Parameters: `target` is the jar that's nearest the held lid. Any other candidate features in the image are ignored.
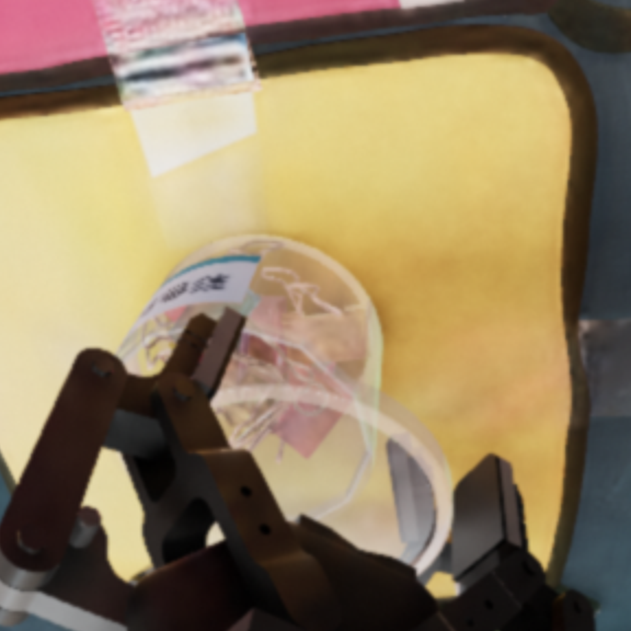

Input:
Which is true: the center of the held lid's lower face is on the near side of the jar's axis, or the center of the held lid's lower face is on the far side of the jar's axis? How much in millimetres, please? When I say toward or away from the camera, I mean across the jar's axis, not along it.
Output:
Far side, 3 mm
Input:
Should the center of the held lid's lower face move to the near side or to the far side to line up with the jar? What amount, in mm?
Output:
Near side, 3 mm
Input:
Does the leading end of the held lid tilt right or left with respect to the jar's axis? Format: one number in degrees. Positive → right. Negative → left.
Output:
0
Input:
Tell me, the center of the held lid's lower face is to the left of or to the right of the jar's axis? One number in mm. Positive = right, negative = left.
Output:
24
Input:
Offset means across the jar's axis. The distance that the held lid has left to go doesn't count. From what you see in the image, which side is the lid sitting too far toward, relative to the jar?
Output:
The right
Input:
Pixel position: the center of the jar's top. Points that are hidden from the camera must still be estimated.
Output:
(231, 440)
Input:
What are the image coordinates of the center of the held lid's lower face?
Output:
(294, 492)
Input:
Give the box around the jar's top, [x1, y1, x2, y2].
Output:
[103, 323, 369, 532]
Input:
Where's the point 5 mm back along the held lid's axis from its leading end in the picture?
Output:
(291, 503)
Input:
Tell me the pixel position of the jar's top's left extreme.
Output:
(102, 403)
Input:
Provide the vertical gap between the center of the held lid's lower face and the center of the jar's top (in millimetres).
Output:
13 mm
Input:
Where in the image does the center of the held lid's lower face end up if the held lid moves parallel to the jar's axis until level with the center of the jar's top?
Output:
(299, 465)
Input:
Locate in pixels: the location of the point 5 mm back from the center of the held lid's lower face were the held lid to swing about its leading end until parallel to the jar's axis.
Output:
(292, 503)
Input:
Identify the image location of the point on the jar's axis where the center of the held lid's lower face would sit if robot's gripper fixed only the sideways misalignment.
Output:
(223, 466)
